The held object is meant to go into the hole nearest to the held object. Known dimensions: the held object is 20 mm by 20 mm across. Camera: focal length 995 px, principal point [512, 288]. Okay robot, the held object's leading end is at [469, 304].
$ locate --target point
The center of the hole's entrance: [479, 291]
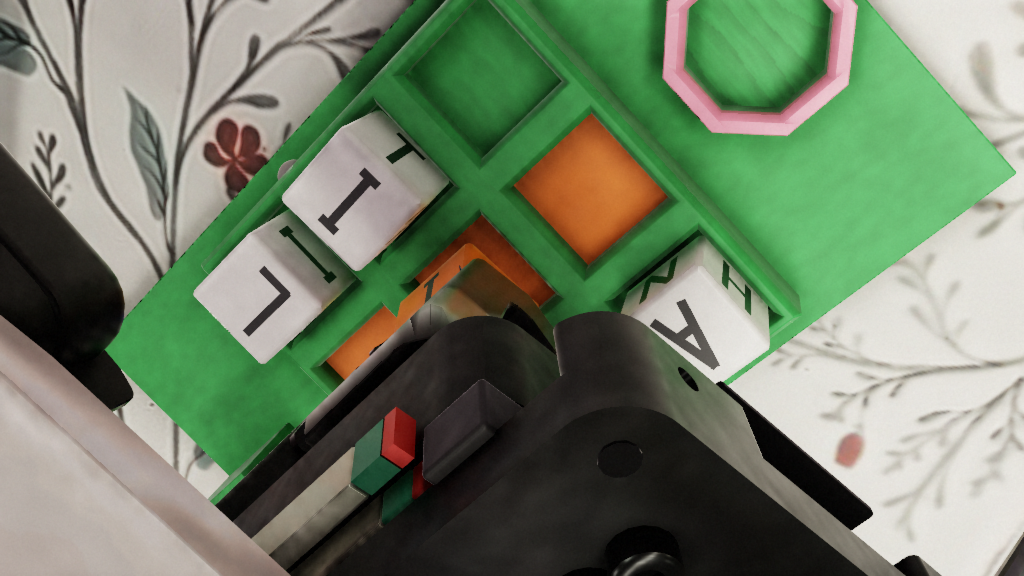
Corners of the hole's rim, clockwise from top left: [400, 284], [479, 210], [561, 298], [480, 367]
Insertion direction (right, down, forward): [0.22, -0.33, 0.92]
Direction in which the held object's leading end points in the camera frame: [0.01, -0.46, 0.89]
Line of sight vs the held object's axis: 28.4°
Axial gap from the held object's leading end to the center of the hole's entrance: 4.3 mm
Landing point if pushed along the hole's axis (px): [475, 297]
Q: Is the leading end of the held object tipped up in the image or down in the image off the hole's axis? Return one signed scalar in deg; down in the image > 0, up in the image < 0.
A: -7.5
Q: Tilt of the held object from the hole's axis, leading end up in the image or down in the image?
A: Up
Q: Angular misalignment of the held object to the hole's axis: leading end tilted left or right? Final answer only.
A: Left
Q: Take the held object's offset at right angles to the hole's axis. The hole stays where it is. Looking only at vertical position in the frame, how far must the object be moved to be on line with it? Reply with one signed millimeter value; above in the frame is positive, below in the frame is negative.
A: +1.2 mm
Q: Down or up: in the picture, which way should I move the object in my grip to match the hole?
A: up
